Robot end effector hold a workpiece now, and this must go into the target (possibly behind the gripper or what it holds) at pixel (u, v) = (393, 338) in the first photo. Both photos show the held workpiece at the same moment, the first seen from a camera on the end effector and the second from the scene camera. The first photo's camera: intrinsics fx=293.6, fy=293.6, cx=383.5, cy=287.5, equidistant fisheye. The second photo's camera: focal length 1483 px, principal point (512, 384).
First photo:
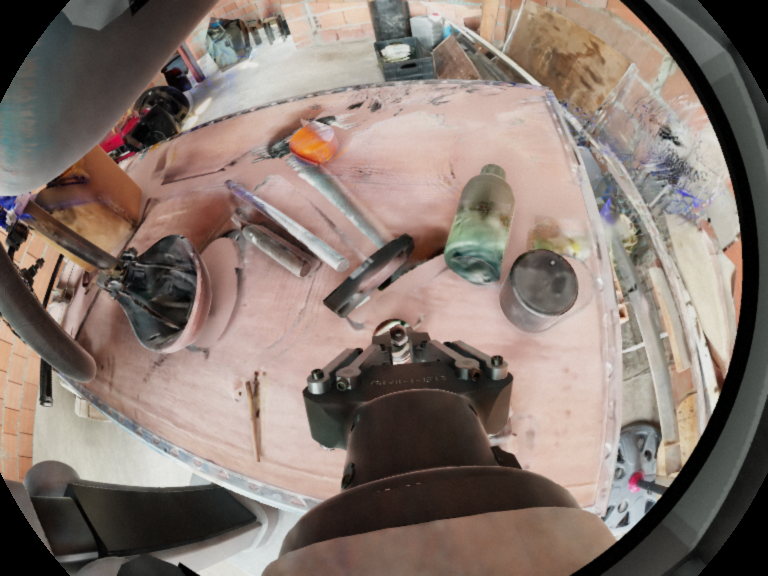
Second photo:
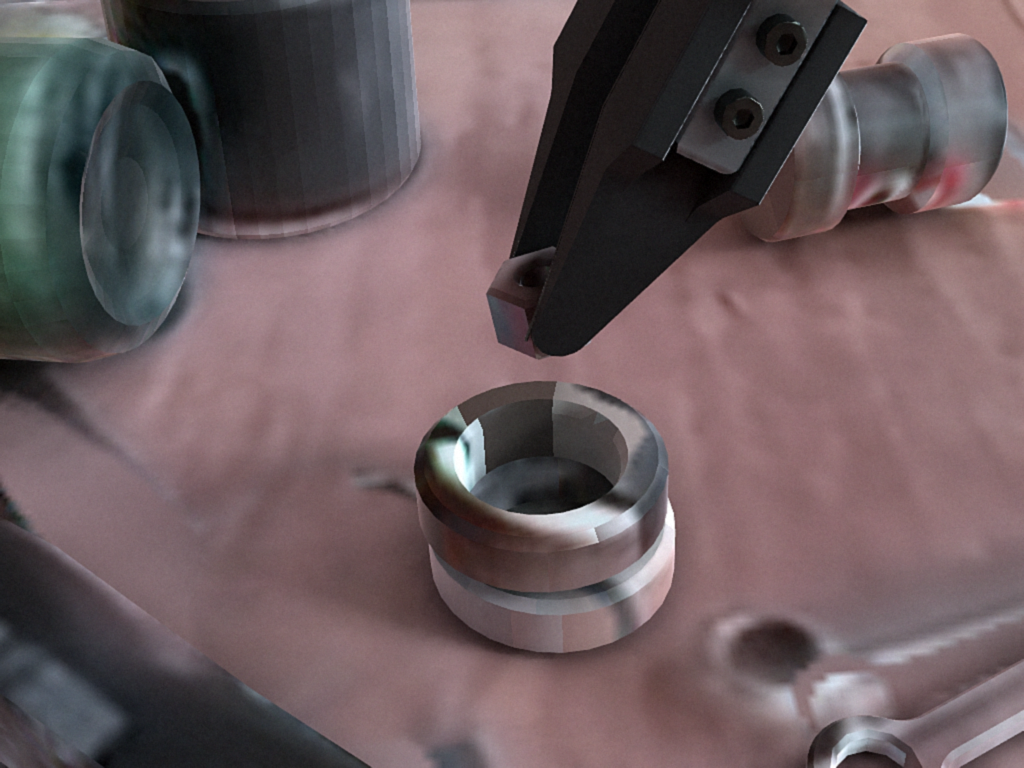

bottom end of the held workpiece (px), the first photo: (398, 337)
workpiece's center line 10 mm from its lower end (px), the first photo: (398, 332)
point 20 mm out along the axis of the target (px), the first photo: (390, 333)
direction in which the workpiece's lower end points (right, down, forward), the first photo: [0.04, 0.53, 0.85]
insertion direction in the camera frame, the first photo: [0.14, 0.39, 0.91]
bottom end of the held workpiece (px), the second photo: (552, 331)
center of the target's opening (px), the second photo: (540, 454)
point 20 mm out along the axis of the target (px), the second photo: (536, 347)
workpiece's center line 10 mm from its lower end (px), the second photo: (539, 272)
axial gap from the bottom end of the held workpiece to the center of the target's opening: 1.8 cm
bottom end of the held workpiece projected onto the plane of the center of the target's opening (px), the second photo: (554, 425)
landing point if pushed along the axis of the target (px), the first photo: (400, 342)

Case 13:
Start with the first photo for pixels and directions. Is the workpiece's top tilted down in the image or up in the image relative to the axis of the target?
up

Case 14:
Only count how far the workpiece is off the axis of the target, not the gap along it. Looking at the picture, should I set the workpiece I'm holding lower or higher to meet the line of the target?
higher

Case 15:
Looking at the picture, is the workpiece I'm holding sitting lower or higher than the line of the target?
lower

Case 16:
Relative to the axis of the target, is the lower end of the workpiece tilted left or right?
left

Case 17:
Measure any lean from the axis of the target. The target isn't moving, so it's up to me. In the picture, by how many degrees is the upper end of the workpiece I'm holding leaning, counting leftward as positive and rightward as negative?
-6°
